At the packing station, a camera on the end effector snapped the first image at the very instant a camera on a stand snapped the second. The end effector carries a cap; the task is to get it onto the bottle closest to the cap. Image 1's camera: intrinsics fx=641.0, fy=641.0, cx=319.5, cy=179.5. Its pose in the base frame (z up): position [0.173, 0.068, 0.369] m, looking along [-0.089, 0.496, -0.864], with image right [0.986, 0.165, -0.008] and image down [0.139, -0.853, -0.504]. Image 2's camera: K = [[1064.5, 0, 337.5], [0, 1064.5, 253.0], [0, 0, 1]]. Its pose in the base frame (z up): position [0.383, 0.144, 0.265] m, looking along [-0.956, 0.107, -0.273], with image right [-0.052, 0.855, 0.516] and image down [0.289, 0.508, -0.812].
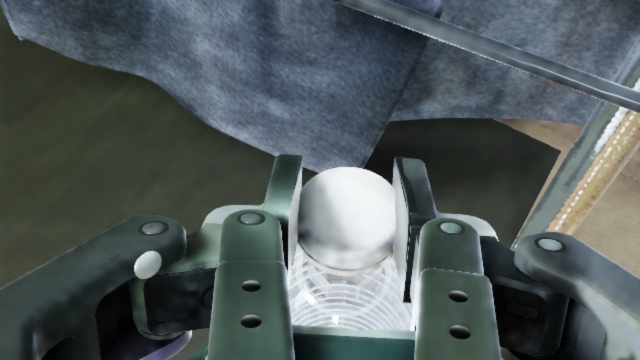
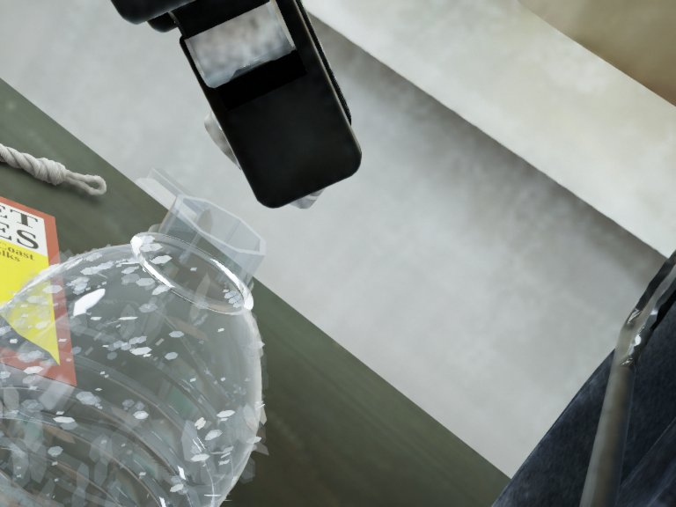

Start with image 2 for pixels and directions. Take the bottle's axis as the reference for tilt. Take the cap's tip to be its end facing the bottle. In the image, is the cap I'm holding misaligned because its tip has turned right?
No

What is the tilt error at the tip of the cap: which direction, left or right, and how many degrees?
Left, 9°
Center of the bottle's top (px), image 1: [344, 254]
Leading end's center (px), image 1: [347, 231]
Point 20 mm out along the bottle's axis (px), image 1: [346, 224]
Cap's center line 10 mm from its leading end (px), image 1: [348, 209]
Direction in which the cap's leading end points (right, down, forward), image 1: [0.00, 0.63, 0.77]
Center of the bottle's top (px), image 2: [221, 224]
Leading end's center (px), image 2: [257, 163]
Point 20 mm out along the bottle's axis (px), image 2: [268, 145]
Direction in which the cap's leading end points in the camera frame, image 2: [-0.65, 0.73, 0.24]
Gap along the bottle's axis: 15.5 mm
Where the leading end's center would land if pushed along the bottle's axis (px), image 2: [221, 224]
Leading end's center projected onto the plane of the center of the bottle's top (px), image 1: [345, 254]
